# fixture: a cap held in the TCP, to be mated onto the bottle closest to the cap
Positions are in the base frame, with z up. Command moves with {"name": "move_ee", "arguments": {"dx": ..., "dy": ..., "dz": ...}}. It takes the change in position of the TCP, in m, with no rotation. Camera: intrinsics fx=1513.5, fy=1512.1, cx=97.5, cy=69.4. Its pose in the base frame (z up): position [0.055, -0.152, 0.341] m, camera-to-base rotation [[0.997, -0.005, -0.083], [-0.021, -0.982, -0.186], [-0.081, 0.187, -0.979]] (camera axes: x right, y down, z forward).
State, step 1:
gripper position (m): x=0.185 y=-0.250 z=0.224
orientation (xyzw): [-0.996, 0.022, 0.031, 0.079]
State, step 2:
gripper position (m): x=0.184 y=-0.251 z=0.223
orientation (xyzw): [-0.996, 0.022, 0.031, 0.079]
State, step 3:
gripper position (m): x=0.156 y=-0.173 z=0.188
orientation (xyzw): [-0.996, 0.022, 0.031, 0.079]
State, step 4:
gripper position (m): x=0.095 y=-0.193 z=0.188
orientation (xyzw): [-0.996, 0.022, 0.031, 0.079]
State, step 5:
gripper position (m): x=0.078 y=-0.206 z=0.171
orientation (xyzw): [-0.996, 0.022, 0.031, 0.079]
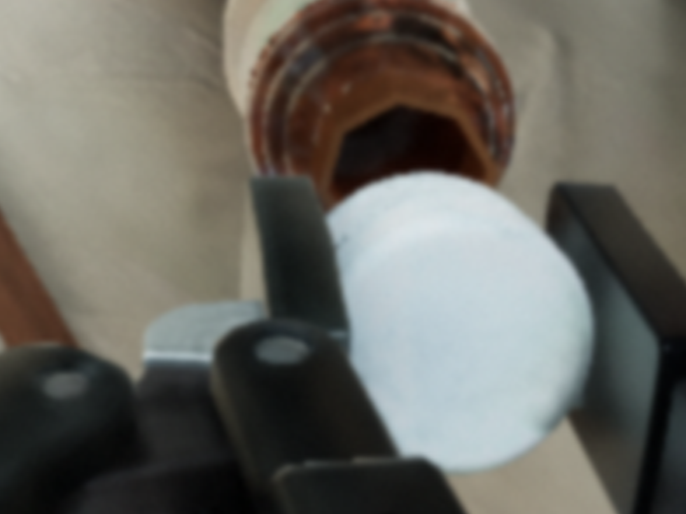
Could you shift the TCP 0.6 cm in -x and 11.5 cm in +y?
{"name": "move_ee", "arguments": {"dx": -0.006, "dy": 0.115, "dz": 0.000}}
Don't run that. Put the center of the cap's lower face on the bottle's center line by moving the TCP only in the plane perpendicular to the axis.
{"name": "move_ee", "arguments": {"dx": 0.002, "dy": 0.005, "dz": 0.000}}
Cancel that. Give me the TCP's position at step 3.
x=0.156 y=-0.173 z=0.188
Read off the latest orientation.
[-0.996, 0.022, 0.031, 0.079]
